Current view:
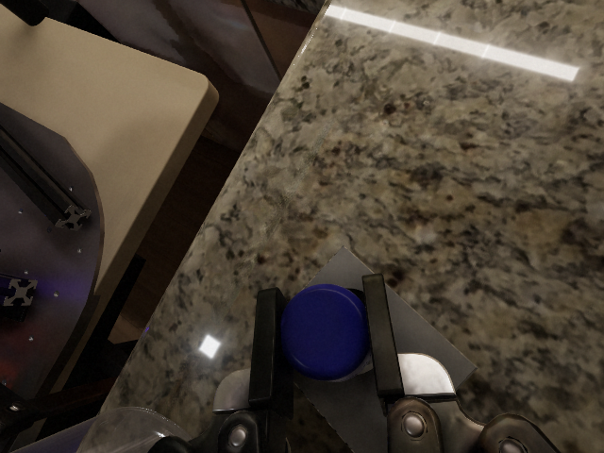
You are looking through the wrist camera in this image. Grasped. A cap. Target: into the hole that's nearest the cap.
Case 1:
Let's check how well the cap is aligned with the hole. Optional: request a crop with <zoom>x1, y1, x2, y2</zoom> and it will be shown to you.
<zoom>250, 220, 440, 410</zoom>
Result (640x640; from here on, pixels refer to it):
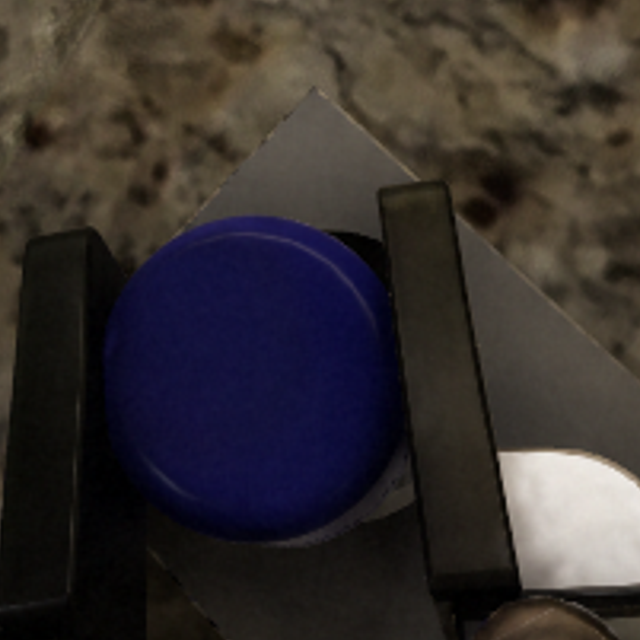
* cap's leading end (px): x=279, y=397
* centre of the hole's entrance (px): x=326, y=372
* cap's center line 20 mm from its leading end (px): x=247, y=367
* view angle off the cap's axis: 12 deg
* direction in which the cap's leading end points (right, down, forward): [0.24, 0.44, 0.87]
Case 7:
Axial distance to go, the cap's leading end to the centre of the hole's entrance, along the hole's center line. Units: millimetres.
Can't tell exactly from nearly end-on: roughly 0 to 10 mm. A side view would settle it.
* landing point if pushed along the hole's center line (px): x=289, y=390
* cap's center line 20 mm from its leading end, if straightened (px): x=247, y=423
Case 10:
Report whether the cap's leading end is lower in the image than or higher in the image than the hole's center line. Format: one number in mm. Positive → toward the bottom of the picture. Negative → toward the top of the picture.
2.0
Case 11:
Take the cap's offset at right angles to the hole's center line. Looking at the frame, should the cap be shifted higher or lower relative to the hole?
Higher
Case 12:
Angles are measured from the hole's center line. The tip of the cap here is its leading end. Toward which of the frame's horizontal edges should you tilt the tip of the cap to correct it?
Toward the top edge
